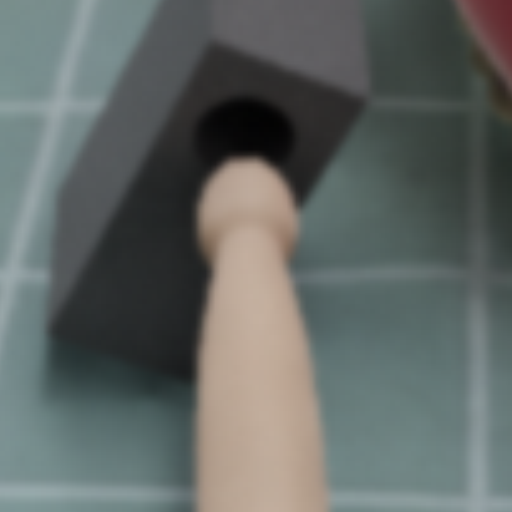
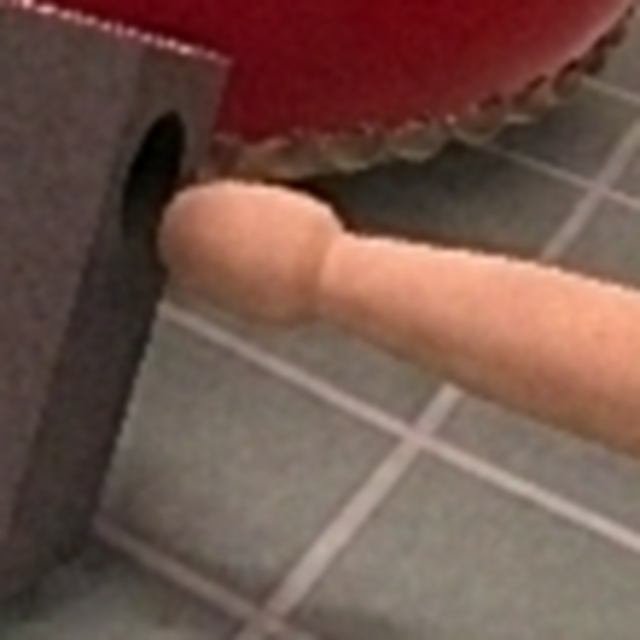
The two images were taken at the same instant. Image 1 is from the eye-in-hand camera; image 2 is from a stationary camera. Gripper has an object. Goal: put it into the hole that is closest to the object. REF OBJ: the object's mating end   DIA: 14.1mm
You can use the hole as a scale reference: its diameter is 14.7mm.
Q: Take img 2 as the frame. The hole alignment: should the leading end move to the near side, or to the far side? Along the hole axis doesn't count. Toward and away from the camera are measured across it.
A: near side
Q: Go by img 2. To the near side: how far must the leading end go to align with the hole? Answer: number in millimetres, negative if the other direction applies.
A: +2.7
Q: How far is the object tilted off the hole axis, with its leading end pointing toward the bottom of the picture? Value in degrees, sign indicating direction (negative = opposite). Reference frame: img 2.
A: +1.8
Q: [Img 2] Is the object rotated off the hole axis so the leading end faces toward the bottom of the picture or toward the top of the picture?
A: down
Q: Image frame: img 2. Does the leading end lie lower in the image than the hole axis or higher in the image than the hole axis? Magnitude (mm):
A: lower, 4.1 mm
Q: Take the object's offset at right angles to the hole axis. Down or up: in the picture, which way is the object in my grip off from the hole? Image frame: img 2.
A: down
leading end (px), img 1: [244, 175]
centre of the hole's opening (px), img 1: [244, 139]
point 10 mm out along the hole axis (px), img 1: [245, 181]
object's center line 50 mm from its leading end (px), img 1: [257, 412]
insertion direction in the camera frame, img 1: [-0.01, -0.57, 0.82]
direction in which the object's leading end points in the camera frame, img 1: [-0.03, -0.55, 0.83]
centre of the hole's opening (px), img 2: [153, 178]
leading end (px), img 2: [167, 225]
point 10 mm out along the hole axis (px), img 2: [239, 208]
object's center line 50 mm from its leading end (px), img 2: [626, 371]
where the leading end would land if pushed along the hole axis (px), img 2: [149, 218]
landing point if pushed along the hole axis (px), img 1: [244, 165]
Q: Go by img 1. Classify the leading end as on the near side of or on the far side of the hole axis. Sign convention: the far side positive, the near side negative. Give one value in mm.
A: +4.9
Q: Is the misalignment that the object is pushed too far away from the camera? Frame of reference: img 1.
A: Yes
